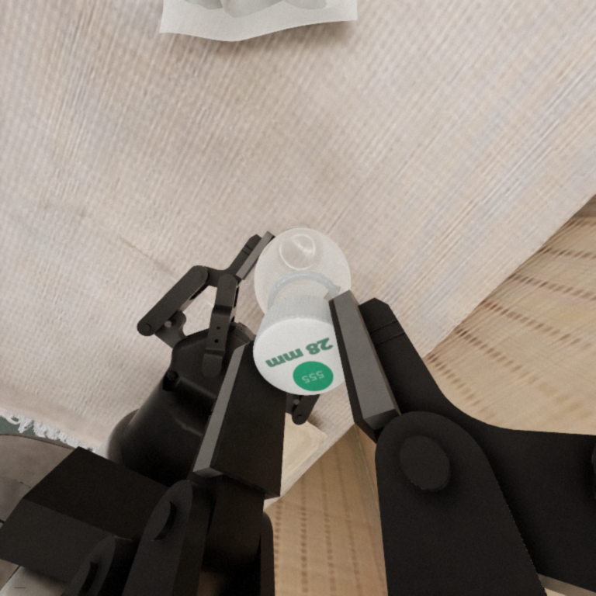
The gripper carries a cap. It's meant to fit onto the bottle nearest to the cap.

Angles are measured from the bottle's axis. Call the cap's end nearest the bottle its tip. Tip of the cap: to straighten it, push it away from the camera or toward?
Away

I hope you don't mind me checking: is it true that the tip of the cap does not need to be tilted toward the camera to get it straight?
Yes

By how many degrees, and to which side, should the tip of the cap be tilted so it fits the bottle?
4.7° to the left

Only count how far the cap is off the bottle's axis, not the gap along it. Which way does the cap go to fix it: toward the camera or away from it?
Toward the camera, 2.3 mm.

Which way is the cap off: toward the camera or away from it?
Away from the camera, 2.3 mm.
